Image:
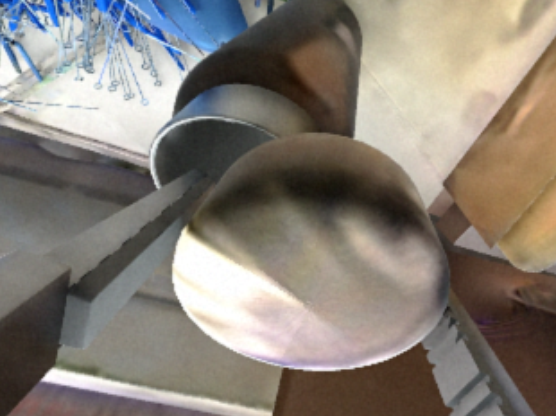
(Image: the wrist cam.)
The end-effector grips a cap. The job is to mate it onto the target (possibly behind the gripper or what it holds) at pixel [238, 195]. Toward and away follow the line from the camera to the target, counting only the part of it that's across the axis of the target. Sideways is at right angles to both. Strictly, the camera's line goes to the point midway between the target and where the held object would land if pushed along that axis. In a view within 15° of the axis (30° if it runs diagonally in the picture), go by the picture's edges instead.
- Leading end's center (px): [318, 233]
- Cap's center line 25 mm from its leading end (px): [310, 297]
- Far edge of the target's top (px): [229, 244]
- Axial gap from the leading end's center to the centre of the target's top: 7 mm
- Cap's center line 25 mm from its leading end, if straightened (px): [304, 306]
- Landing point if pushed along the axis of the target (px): [321, 217]

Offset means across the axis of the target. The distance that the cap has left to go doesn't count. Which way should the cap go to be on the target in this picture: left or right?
left

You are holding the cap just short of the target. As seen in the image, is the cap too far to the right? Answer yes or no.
Yes

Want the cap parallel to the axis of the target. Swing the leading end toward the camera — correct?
Yes

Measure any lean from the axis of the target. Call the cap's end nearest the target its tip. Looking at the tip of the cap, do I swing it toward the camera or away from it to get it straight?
Toward
